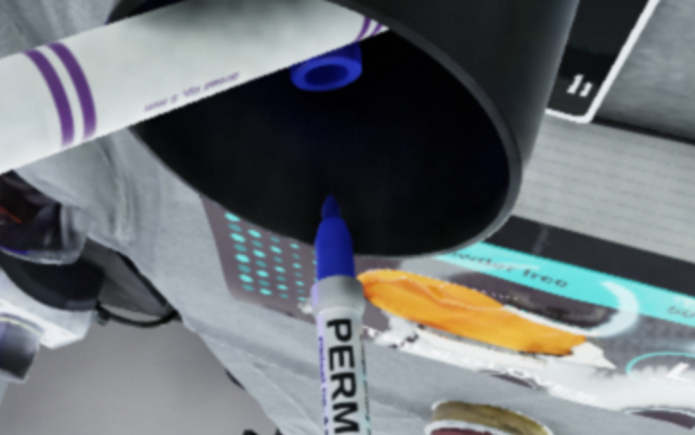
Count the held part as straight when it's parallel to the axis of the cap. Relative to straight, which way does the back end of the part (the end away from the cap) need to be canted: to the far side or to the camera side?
Far side

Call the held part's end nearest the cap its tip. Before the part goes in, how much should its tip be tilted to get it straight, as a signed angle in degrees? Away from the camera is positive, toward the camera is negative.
-18°

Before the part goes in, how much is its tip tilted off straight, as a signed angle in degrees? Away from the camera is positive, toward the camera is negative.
+18°

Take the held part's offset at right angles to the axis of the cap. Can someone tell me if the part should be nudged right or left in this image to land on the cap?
It should be nudged right.
